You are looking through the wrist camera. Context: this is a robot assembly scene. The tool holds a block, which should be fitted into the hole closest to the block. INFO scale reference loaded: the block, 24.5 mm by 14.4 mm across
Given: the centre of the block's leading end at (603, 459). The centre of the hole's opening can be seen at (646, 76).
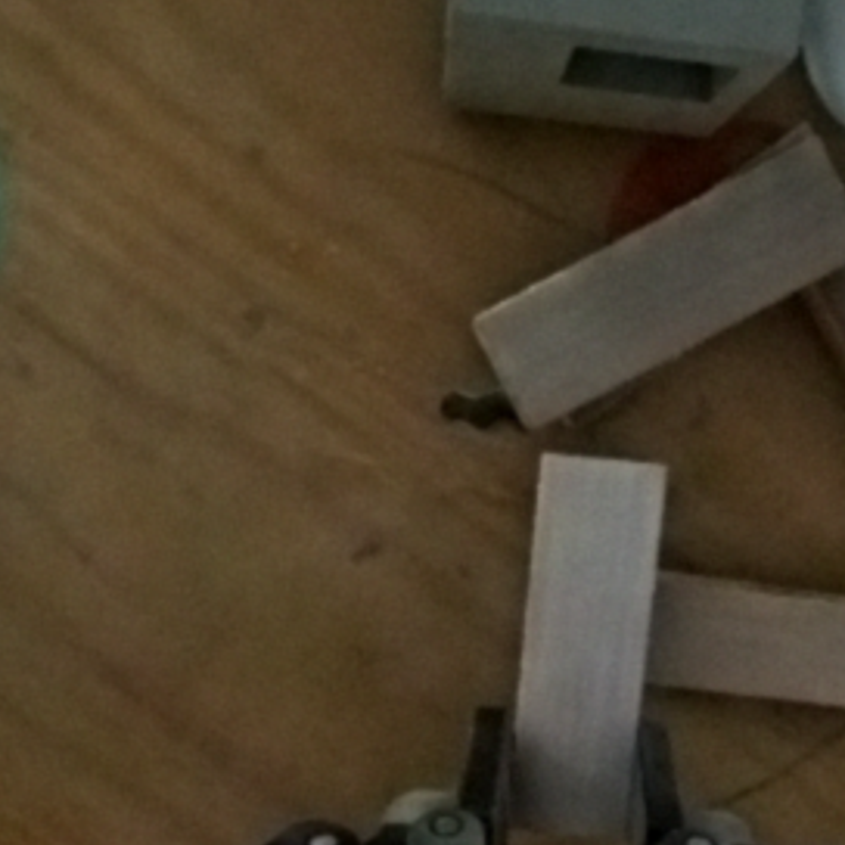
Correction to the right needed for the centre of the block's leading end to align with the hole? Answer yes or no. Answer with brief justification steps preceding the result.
Leading end at (603, 459), hole at (646, 76)
Gap along the axis ≈ 69.7 mm
Pushed straight in, it lands at (635, 81)
Its miss has a component of 10.9 px to the left
Scale that way ≈ 5.46 px/mm
Offset = 10.9 / 5.46 = 2.0 mm
Final answer: Yes
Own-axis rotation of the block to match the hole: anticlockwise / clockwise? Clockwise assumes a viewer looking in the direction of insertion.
Clockwise
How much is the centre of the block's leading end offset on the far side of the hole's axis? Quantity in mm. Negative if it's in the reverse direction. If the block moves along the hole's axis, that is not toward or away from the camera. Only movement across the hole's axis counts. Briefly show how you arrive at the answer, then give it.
Leading end at (603, 459), hole at (646, 76)
Gap along the axis ≈ 69.7 mm
Pushed straight in, it lands at (635, 81)
Its miss has a component of 5.3 px further from the camera
Scale that way ≈ 1.92 px/mm
Offset = 5.3 / 1.92 = 2.8 mm
Final answer: 2.8
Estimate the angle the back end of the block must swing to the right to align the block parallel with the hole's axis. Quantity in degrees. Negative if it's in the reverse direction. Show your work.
Leading end at (603, 459)
50 mm back along its center line: (577, 703)
If it were straight, that would be at (583, 699)
The difference has a component of 5.7 px to the left
At about 4.82 px/mm, that's 5.7 / 4.82 = 1.2 mm
Its back end leans asin(1.2 / 50) = 1° that way, so its leading end points to the right
Final answer: 1
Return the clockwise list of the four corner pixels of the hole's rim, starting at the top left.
(574, 45), (743, 68), (709, 102), (557, 83)
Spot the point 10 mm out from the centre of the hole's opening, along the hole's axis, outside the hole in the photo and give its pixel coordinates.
(641, 135)
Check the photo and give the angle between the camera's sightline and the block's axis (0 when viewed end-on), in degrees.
89
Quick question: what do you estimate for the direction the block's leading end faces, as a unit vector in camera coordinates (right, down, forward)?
[0.10, -0.99, -0.12]
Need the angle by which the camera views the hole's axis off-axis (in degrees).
72
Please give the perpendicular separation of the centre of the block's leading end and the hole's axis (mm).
3.4
